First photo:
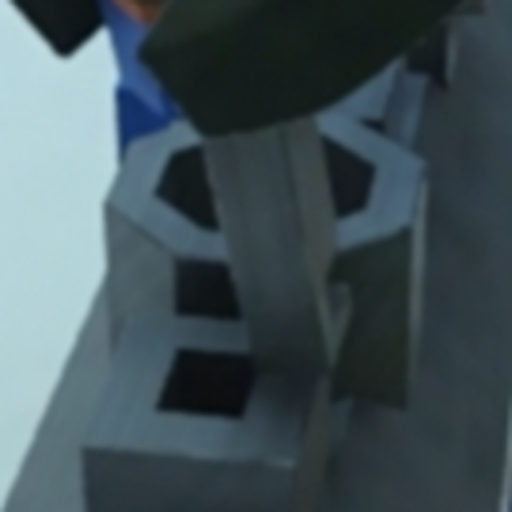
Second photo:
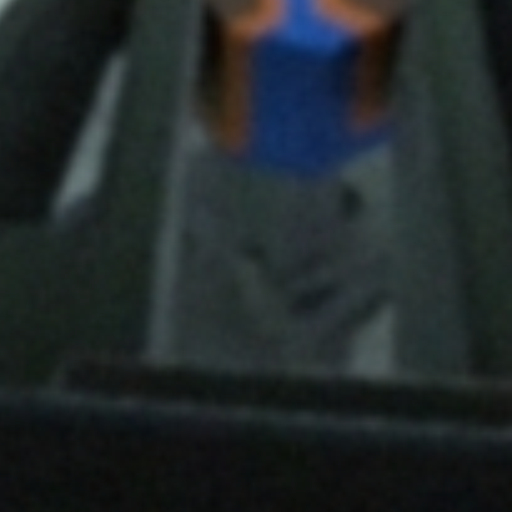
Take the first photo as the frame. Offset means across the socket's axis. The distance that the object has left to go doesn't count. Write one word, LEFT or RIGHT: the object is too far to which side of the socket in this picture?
RIGHT
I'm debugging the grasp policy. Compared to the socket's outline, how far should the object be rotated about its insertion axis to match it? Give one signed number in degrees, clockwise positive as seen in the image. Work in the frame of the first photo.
-5°
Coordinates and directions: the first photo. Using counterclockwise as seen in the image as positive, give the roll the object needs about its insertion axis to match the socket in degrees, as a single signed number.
5
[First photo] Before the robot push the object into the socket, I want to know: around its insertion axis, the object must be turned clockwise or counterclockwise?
Counterclockwise
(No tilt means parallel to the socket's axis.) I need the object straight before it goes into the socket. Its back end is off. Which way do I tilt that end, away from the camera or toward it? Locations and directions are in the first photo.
Away from the camera.
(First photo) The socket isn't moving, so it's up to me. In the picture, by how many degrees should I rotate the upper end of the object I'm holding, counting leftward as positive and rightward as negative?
-9°
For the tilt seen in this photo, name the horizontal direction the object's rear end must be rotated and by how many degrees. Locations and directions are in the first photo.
Right, 9°
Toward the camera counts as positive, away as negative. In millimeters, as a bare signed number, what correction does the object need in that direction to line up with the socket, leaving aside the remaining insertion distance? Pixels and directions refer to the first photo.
3.0
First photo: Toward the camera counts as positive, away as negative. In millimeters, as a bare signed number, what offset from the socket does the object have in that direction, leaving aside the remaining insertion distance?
-3.0
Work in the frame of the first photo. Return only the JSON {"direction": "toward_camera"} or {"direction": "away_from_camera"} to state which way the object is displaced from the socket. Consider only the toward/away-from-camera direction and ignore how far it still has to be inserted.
{"direction": "away_from_camera"}
